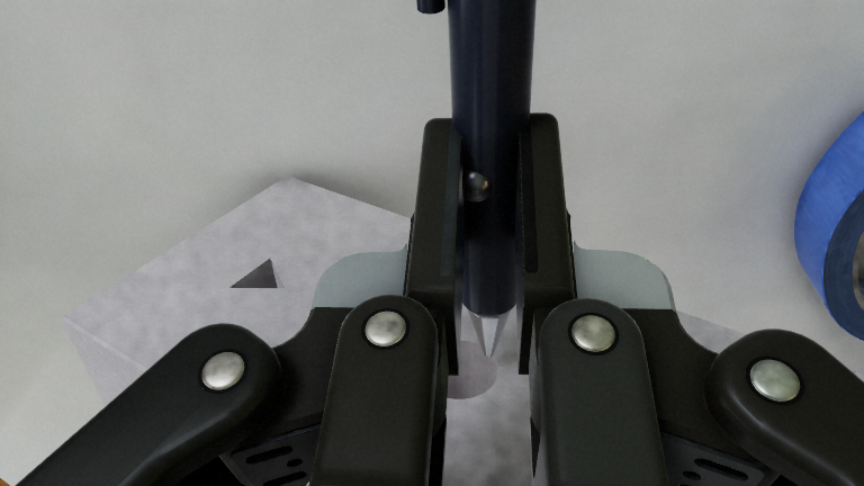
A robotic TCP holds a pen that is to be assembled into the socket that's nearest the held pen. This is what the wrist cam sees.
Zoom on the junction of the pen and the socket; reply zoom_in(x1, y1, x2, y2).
zoom_in(380, 170, 630, 420)
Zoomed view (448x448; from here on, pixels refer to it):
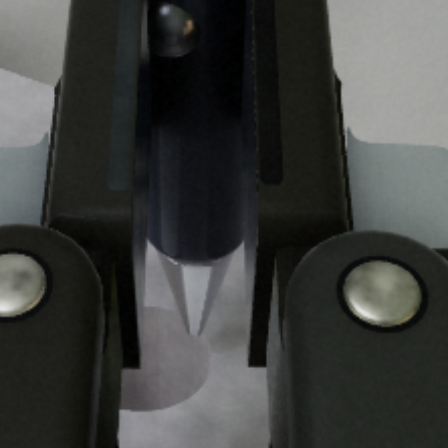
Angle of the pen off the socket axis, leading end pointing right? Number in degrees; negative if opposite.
0
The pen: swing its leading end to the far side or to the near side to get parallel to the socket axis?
near side
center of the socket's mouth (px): [141, 356]
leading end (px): [194, 331]
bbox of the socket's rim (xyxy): [70, 306, 212, 411]
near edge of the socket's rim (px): [140, 411]
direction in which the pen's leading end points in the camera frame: [0.06, 0.73, 0.69]
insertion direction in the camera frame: [0.05, 0.81, 0.59]
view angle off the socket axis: 43 degrees
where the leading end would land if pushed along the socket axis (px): [194, 354]
